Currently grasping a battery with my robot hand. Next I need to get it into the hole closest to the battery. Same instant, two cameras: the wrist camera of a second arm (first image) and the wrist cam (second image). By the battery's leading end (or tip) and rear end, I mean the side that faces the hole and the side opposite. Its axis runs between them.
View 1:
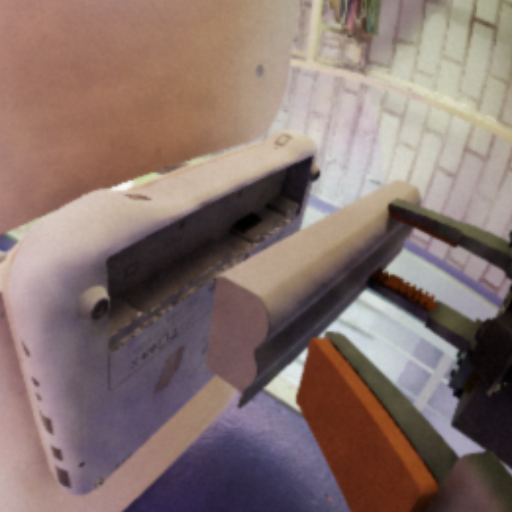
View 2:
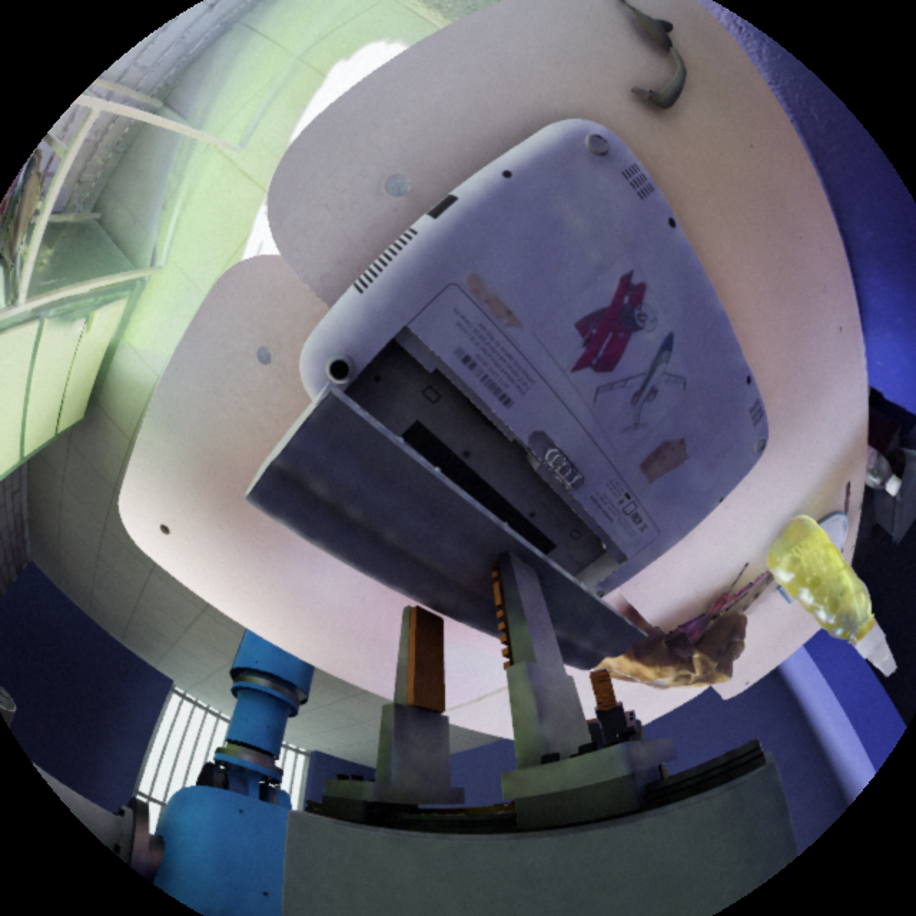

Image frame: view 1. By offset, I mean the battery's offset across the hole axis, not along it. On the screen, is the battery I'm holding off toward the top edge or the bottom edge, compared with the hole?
top

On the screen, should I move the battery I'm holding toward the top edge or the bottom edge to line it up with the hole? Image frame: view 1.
bottom

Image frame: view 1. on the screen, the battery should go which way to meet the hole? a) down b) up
a

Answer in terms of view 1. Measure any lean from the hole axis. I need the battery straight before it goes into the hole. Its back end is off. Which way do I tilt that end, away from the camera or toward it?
Away from the camera.

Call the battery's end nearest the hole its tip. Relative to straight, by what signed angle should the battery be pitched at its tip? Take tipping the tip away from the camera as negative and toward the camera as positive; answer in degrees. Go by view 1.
+7°
